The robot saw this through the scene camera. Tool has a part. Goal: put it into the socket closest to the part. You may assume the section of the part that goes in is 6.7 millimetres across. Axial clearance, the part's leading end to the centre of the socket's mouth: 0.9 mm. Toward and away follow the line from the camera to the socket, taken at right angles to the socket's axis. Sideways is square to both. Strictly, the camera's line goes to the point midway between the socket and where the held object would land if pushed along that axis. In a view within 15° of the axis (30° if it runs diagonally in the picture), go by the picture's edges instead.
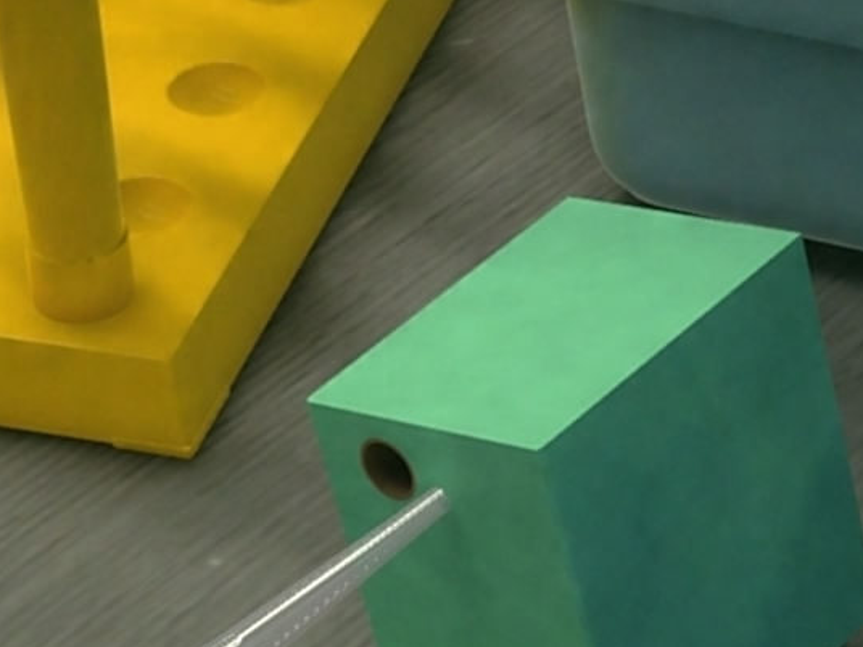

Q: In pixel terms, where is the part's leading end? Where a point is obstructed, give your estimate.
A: (441, 498)
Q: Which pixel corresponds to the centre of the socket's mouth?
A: (387, 469)
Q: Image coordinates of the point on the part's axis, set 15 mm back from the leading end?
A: (351, 567)
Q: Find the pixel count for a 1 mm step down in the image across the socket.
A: 8.5
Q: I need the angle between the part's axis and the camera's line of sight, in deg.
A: 60
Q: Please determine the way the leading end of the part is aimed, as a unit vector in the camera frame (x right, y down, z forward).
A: [0.70, -0.54, 0.47]
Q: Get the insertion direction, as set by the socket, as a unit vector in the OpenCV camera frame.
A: [0.64, -0.52, 0.57]
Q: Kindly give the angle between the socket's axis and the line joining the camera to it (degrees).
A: 54
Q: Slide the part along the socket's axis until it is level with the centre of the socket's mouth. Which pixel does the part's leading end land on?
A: (445, 494)
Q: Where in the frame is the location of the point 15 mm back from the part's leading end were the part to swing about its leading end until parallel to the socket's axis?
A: (359, 565)
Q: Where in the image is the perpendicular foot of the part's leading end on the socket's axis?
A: (383, 473)
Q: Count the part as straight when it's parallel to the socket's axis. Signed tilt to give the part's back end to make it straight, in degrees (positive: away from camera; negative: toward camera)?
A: -7°
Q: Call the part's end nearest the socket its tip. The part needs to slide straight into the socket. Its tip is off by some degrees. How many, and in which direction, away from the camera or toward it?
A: 7 degrees, toward the camera.
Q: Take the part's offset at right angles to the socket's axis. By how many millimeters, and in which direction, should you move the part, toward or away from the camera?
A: 5.9 mm away from the camera
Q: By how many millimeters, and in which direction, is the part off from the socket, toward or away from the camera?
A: 5.9 mm toward the camera
